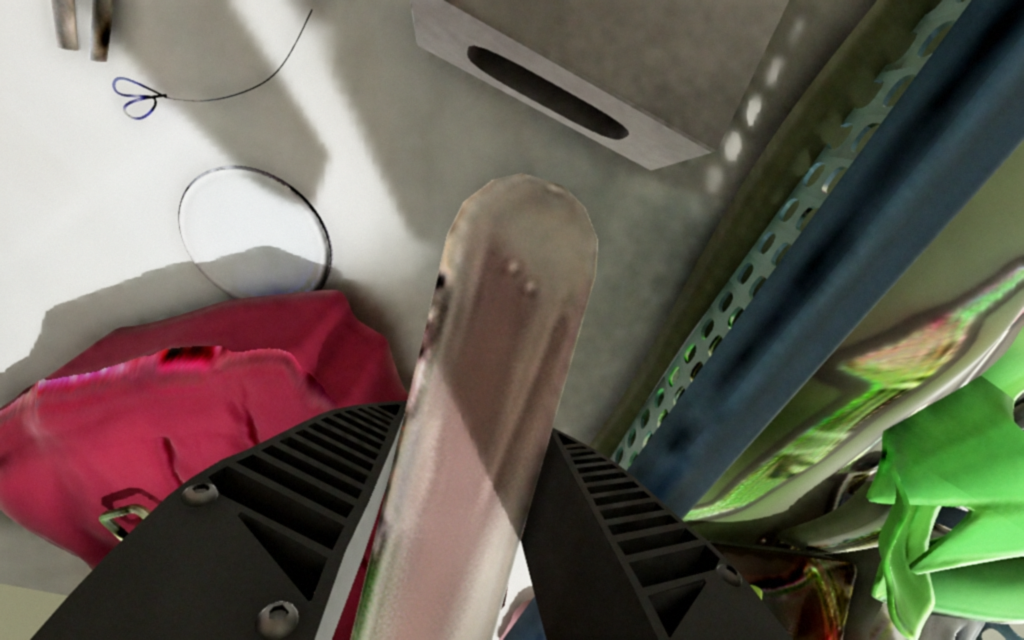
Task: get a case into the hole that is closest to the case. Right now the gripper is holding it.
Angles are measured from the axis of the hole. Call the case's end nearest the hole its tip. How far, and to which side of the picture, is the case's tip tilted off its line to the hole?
9° to the left

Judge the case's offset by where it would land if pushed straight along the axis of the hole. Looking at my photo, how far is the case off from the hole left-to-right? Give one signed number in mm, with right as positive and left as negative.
+6 mm
